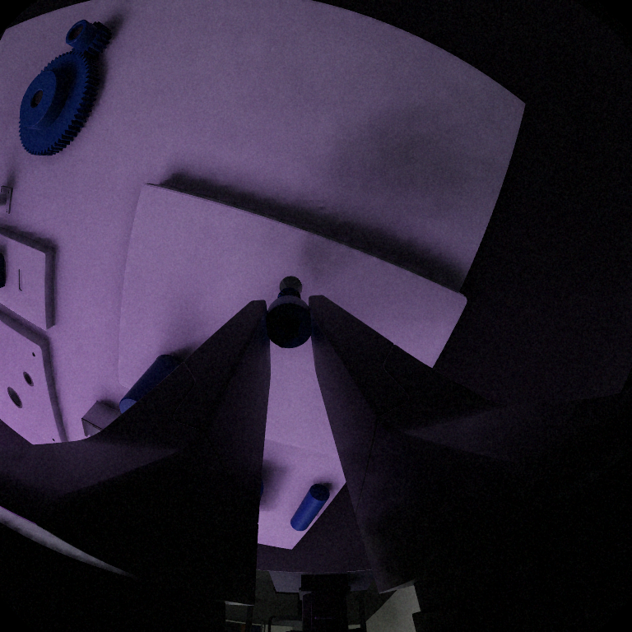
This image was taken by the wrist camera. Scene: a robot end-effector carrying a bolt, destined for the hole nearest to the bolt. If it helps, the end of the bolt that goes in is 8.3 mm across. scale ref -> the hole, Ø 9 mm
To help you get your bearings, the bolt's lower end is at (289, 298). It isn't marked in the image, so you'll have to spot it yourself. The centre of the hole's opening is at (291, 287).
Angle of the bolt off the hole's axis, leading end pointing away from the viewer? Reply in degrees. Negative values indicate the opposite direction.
3
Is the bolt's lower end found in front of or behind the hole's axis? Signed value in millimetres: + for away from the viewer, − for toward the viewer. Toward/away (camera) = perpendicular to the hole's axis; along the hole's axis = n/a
0.5
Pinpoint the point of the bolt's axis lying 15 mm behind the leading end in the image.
(288, 310)
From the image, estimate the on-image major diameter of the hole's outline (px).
23 px
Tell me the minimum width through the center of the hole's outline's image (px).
22 px
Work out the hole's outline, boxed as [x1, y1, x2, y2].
[279, 276, 302, 298]
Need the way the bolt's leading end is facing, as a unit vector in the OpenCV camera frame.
[-0.07, -0.31, 0.95]
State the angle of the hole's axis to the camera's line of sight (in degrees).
16°
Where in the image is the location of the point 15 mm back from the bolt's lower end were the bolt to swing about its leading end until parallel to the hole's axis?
(285, 312)
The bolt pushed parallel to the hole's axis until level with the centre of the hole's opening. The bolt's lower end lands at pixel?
(291, 288)
